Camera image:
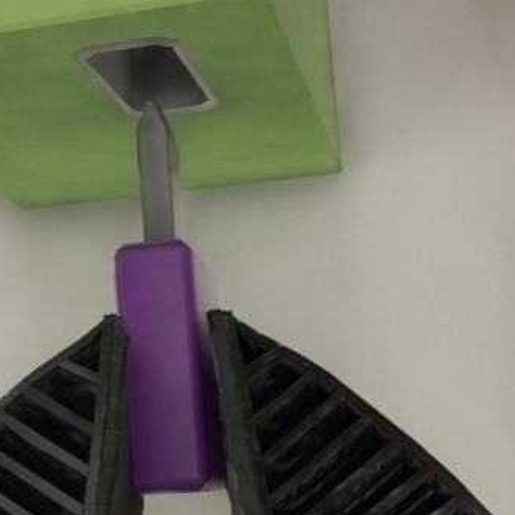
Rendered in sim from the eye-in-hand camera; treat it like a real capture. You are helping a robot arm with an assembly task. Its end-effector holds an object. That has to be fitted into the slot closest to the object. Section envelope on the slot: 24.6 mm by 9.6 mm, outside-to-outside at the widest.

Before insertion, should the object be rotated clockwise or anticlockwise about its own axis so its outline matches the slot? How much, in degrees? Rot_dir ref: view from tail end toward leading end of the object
3 deg anticlockwise
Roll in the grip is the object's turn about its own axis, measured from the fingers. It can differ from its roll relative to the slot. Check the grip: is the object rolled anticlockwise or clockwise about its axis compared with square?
Anticlockwise
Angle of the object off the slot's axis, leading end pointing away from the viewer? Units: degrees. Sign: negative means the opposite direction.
0
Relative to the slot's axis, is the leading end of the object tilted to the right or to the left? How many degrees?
0 deg
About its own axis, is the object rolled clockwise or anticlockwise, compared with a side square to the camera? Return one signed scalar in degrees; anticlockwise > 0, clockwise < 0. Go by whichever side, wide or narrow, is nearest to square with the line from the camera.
8
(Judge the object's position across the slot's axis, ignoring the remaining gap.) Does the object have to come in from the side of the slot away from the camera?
Yes
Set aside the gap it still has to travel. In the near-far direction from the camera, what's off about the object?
It's too far from the camera.
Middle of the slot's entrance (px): (150, 81)
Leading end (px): (155, 107)
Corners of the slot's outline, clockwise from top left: (81, 55), (169, 42), (212, 103), (135, 113)
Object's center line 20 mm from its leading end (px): (168, 274)
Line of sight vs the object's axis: 74 deg
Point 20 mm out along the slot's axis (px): (162, 252)
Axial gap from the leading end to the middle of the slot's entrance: 1.6 mm
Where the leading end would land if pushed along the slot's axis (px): (154, 94)
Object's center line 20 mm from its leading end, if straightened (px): (166, 274)
